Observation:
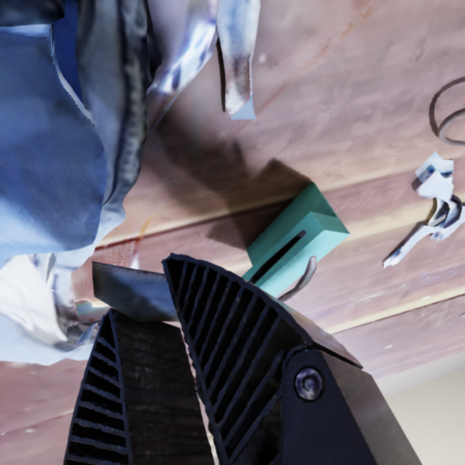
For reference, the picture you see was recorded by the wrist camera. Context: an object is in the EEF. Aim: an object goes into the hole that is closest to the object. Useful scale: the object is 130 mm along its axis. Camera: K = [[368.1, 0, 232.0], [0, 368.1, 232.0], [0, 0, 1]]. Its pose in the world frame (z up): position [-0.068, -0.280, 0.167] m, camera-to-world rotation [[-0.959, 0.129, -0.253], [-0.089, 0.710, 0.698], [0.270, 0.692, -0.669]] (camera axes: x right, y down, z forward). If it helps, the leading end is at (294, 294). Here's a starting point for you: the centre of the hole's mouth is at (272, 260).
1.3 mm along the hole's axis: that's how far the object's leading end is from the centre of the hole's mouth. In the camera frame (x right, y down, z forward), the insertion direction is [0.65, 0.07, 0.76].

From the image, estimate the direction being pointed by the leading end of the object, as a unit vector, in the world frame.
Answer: [-0.66, 0.68, -0.32]
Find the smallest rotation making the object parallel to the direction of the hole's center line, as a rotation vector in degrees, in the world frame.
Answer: [-1, 4, 11]
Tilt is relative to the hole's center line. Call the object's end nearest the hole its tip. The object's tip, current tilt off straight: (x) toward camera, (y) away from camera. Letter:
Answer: y
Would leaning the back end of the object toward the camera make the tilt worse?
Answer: Yes
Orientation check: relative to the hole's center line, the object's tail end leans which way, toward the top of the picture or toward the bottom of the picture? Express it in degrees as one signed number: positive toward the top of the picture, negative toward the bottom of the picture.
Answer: 4.7
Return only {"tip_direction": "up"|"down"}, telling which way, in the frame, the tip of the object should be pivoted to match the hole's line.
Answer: {"tip_direction": "up"}
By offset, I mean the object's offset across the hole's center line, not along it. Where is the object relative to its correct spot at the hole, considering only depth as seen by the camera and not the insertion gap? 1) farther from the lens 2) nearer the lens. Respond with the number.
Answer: 2
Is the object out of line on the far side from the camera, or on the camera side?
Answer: On the camera side, 12.8 mm.
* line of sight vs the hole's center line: 34.0°
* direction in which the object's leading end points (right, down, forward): [0.49, 0.17, 0.86]
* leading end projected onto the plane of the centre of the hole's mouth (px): (295, 293)
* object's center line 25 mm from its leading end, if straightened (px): (265, 297)
